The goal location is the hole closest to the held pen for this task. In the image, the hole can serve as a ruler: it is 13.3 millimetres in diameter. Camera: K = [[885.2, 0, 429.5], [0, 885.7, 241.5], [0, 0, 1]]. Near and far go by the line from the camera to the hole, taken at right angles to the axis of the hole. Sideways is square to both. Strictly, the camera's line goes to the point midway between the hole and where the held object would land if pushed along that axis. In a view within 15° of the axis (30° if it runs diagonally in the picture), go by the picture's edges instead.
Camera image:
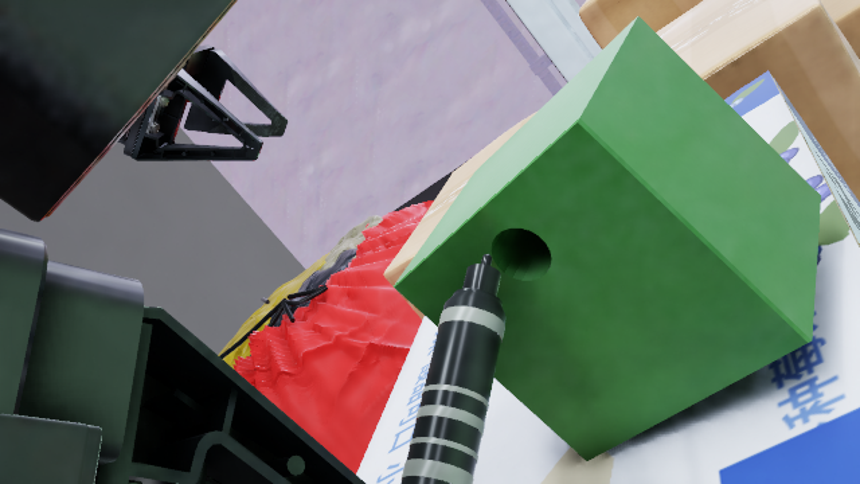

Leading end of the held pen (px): [488, 254]
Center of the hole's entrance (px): [521, 254]
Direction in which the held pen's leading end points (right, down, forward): [0.22, -0.85, 0.47]
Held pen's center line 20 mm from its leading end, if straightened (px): [453, 312]
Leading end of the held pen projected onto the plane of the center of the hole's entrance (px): [502, 231]
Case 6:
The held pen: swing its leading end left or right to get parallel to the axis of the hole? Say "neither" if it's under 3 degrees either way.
Right
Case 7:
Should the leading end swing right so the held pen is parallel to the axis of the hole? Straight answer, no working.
Yes
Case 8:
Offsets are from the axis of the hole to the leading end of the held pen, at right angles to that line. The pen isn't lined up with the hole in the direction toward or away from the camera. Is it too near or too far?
Too near
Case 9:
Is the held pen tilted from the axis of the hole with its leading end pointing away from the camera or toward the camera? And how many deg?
22.2 degrees toward
